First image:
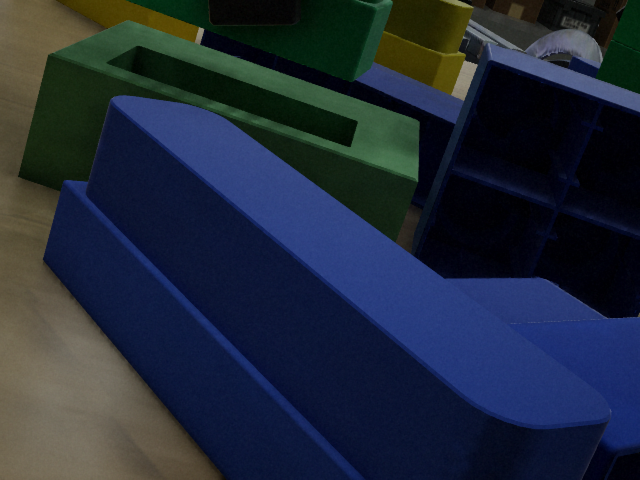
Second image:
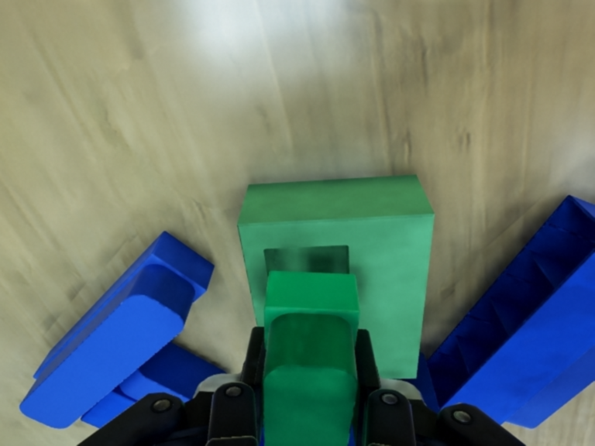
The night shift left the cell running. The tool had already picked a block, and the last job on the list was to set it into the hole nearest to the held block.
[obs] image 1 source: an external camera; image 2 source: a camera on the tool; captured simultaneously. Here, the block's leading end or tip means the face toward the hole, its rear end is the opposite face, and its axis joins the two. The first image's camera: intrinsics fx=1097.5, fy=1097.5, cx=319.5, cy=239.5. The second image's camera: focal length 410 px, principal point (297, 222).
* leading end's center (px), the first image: (249, 34)
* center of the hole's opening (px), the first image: (238, 93)
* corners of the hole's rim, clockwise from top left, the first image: (104, 63), (138, 45), (358, 121), (350, 147)
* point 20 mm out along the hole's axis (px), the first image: (260, 21)
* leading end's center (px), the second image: (308, 333)
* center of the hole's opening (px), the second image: (311, 307)
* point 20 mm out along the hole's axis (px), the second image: (310, 343)
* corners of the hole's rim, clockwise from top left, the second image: (263, 248), (348, 244), (351, 356), (280, 358)
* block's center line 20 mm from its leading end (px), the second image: (308, 375)
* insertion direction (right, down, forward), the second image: [0.04, -0.54, 0.84]
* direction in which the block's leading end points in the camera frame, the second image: [0.03, -0.54, 0.84]
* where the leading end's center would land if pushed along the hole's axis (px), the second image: (309, 304)
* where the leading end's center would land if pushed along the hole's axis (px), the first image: (231, 92)
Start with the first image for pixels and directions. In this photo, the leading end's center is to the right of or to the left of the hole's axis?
left
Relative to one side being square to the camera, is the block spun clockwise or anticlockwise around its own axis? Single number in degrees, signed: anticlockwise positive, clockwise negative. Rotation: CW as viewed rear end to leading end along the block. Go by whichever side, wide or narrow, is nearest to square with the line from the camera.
-12.7
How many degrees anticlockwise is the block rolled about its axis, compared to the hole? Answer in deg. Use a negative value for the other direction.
-6.5
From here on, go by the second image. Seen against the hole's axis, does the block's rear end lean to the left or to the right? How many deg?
0.2° right
